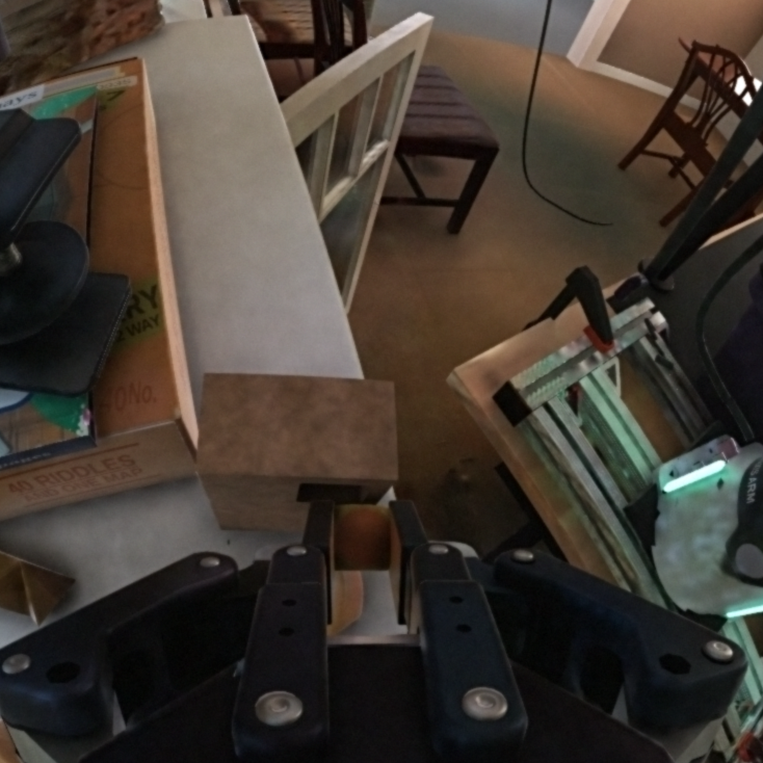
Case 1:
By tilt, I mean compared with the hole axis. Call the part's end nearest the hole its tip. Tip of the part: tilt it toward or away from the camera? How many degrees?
Away, 7°

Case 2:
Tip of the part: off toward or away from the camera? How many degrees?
Toward, 7°

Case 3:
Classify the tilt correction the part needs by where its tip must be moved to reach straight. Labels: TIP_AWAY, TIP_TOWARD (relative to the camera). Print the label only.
TIP_AWAY

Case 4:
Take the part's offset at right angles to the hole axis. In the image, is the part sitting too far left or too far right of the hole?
Right

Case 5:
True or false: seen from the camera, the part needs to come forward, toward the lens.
True

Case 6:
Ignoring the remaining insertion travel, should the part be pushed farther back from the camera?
No.

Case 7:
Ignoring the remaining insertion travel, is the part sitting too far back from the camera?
Yes.
